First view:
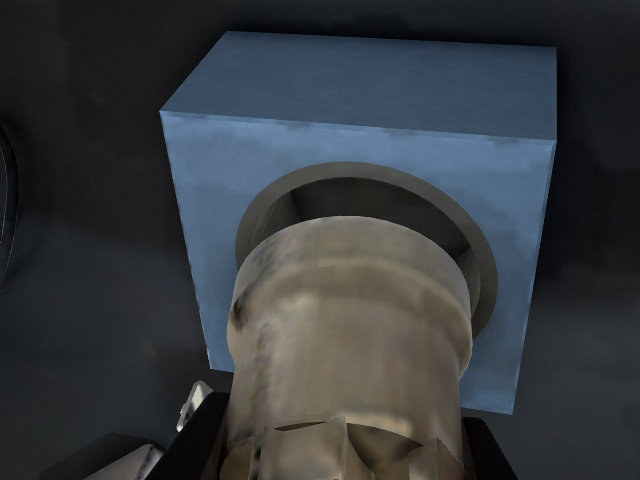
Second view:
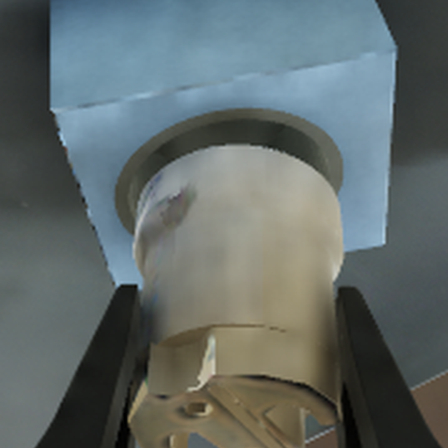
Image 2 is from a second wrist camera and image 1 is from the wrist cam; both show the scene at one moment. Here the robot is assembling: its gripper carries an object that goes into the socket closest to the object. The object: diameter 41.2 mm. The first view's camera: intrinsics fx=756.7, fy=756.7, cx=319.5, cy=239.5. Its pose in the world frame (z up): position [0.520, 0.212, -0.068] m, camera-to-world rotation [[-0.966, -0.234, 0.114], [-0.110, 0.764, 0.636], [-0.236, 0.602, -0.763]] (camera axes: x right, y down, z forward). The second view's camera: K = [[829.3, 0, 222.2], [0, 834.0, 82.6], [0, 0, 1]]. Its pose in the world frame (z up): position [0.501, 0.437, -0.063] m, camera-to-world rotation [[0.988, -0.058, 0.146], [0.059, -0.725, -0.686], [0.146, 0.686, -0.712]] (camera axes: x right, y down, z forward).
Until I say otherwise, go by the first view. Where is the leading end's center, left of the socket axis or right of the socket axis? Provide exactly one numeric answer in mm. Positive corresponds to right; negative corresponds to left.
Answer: -1
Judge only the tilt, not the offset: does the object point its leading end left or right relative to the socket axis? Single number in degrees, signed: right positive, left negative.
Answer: -9.7
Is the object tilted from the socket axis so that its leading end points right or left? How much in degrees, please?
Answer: Left, 9.7°
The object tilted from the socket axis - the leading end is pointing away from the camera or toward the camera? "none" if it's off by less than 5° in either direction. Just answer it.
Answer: none
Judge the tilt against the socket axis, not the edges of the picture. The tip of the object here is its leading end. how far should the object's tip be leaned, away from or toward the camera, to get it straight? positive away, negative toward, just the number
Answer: +2.1°
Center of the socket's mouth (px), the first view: (361, 277)
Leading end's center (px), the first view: (351, 302)
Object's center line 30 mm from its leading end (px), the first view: (341, 453)
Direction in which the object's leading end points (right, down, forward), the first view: [0.08, -0.67, 0.74]
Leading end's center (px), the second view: (238, 215)
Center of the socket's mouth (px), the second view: (230, 191)
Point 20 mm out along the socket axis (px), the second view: (246, 274)
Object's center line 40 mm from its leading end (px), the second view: (237, 404)
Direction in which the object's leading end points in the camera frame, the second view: [0.02, -0.65, 0.76]
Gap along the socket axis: 7 mm
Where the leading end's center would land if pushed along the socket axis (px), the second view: (233, 189)
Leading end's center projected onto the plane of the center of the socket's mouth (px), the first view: (358, 278)
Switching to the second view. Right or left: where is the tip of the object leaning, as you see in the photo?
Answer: right
